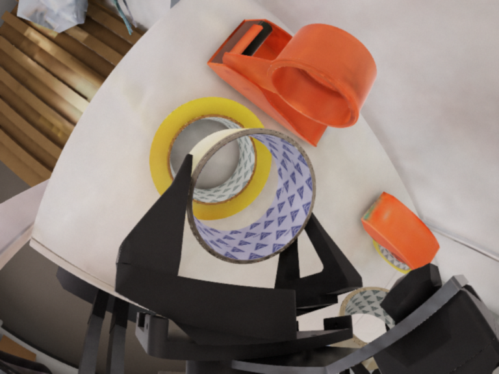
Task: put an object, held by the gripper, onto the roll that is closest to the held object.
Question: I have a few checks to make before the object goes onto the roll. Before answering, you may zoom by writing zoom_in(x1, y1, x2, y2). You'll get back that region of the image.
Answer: zoom_in(100, 30, 370, 300)
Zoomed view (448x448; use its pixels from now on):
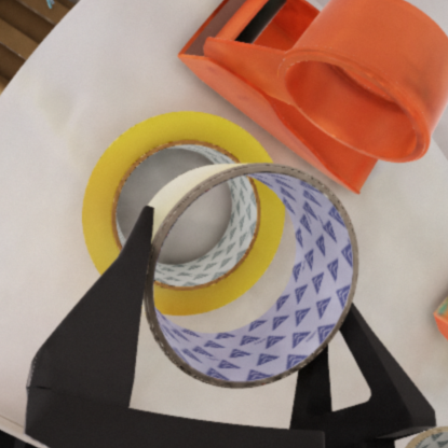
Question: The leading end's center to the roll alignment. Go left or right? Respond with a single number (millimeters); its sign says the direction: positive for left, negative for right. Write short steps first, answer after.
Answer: Leading end at [222, 256], roll at [189, 217]
Gap along the axis ≈ 32.5 mm
Pushed straight on, it lands at [205, 241]
Its miss has a component of 15.7 px right
Scale that way ≈ 1.85 px/mm
Offset = 15.7 / 1.85 = 8.5 mm
Answer: 8.5
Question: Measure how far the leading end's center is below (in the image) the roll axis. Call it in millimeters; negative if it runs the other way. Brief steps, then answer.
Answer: Leading end at [222, 256], roll at [189, 217]
Gap along the axis ≈ 32.5 mm
Pushed straight on, it lands at [205, 241]
Its miss has a component of 24.9 px down in the image
Scale that way ≈ 1.85 px/mm
Offset = 24.9 / 1.85 = 13.5 mm
Answer: 13.5
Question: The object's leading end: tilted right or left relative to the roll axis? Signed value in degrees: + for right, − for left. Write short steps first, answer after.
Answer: Leading end at [222, 256]
30 mm back along its center line: [247, 273]
If it were straight, that would be at [244, 275]
The difference has a component of 3.1 px right
At about 2.5 px/mm, that's 3.1 / 2.5 = 1.2 mm
Its rear end leans asin(1.2 / 30) = 2° that way, so its leading end points left
Answer: -2
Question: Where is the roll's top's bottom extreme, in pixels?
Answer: [193, 316]
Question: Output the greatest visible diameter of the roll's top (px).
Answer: 209 px
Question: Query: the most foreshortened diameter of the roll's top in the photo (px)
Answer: 198 px
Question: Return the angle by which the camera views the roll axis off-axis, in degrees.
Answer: 14°
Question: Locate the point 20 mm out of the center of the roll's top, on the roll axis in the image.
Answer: [197, 223]
